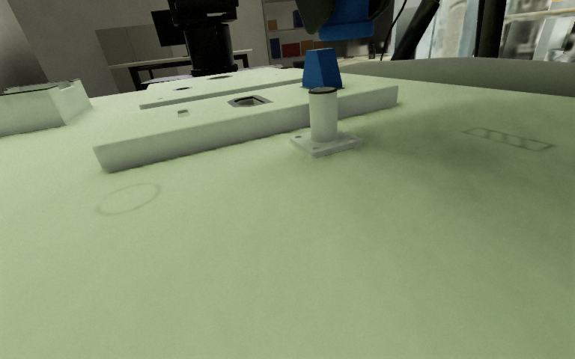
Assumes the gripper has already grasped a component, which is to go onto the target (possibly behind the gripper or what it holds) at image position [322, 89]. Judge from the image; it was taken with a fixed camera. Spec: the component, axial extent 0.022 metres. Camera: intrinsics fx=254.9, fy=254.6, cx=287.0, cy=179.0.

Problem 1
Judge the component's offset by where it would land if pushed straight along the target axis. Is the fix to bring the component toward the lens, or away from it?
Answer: Toward the lens, 3 mm.

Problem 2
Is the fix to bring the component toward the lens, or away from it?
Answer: Toward the lens, 3 mm.

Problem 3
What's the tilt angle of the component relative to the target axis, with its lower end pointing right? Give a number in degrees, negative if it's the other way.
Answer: 0

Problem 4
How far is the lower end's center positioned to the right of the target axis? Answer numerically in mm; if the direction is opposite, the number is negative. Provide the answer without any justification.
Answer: 7

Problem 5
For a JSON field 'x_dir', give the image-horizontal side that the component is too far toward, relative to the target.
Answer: right
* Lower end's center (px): (345, 38)
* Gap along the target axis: 12 mm
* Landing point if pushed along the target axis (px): (345, 85)
